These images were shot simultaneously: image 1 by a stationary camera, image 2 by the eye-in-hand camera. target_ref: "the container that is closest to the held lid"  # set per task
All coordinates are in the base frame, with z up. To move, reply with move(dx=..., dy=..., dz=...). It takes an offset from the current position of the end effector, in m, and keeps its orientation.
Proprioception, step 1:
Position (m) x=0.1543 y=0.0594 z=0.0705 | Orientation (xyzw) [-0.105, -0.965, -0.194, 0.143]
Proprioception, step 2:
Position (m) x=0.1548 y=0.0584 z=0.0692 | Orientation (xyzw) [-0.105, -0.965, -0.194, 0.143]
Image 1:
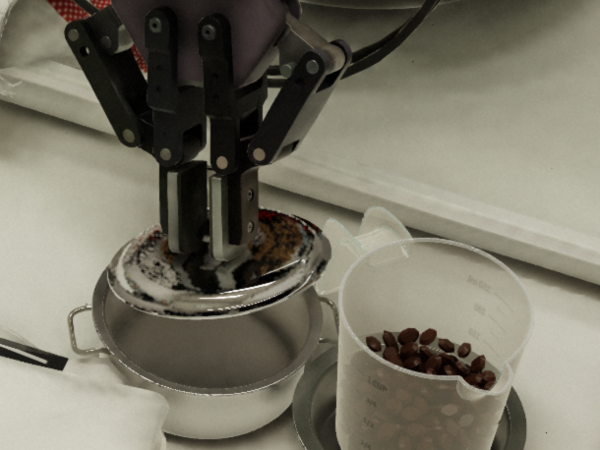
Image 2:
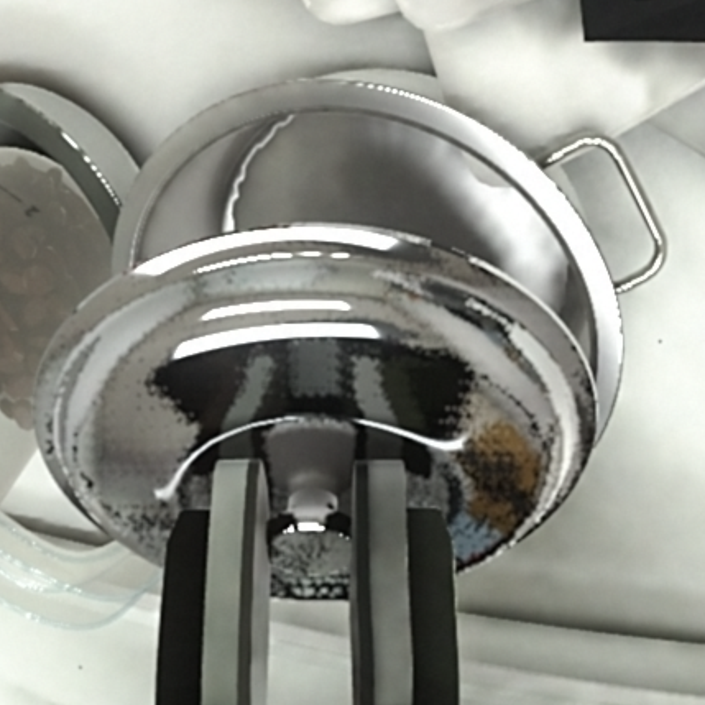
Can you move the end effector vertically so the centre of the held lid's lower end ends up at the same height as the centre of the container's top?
move(dx=0.0000, dy=0.0000, dz=-0.0208)

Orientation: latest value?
[-0.105, -0.965, -0.194, 0.143]

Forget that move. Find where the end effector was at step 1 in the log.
x=0.1543 y=0.0594 z=0.0705
